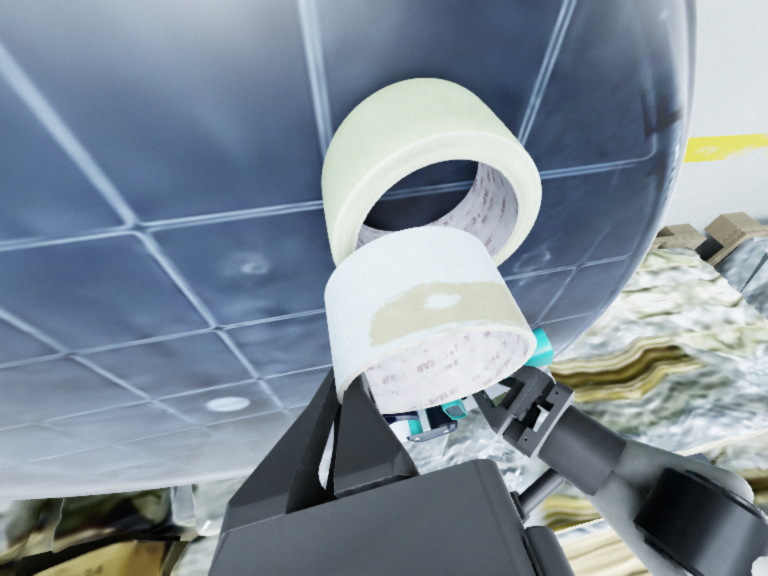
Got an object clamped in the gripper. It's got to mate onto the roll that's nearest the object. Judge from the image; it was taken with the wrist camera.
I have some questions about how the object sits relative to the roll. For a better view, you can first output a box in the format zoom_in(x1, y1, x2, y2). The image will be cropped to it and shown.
zoom_in(210, 70, 680, 540)
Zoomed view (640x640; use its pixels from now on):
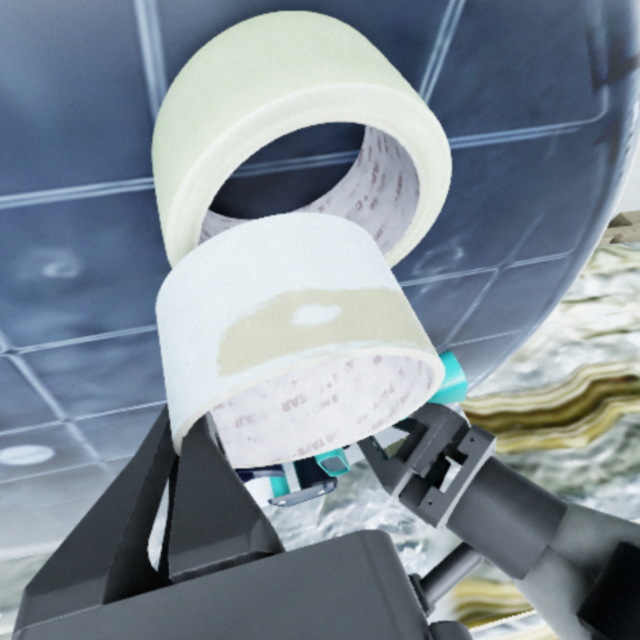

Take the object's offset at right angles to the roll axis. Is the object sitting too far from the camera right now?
Yes

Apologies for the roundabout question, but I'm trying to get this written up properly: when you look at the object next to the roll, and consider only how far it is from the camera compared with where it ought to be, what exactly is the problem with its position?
It's too far from the camera

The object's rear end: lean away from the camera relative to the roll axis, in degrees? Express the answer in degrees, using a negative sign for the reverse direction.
1

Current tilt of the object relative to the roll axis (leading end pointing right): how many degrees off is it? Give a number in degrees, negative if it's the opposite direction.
0

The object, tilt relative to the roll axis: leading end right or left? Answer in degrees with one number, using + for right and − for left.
0

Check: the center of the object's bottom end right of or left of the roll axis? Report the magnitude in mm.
21.7 mm left

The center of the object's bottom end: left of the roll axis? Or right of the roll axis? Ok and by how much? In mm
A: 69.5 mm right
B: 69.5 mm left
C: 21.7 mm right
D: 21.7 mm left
D
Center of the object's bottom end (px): (269, 297)
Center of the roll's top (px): (310, 229)
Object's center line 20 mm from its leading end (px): (284, 342)
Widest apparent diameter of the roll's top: 305 px
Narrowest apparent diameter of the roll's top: 202 px
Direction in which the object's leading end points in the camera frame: [-0.21, -0.79, 0.58]
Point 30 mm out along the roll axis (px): (341, 299)
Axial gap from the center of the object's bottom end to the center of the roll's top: 5.1 mm
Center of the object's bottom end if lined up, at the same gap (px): (314, 240)
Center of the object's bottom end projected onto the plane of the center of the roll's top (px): (266, 287)
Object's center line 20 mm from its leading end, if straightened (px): (284, 342)
